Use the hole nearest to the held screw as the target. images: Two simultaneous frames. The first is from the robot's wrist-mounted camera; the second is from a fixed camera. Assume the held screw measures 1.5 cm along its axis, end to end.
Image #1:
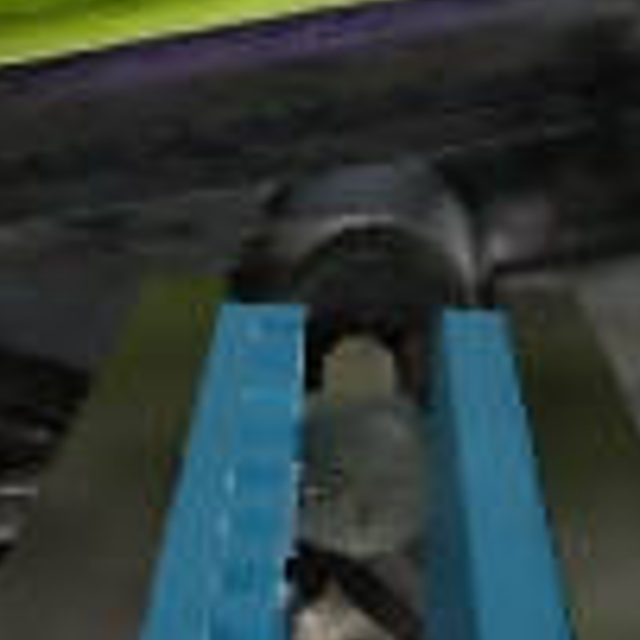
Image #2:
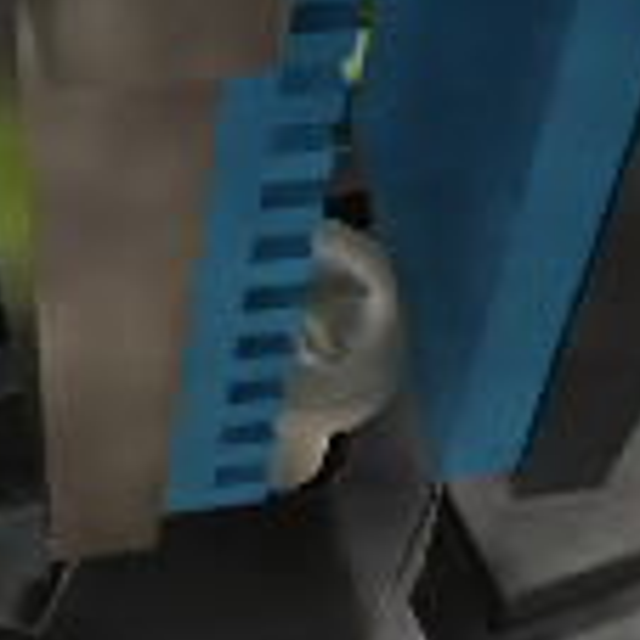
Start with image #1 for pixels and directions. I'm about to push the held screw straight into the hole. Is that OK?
No. Tilt the held screw's tail end 4° to the near side, pivoting on its leading end. Shift the held screw 1.0 mm right and 0.6 mm to the near side. Then push it straight in.
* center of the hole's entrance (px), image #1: (377, 353)
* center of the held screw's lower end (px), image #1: (359, 367)
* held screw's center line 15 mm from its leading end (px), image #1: (356, 484)
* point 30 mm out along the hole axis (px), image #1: (369, 575)
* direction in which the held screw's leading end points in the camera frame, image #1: [-0.01, -0.37, 0.93]
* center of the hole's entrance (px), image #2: (294, 444)
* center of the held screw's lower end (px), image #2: (273, 448)
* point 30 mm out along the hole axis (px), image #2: (336, 81)
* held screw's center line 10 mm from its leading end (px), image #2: (292, 357)
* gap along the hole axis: 1.0 mm
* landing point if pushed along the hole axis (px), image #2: (272, 459)
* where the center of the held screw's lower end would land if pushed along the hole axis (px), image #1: (359, 362)
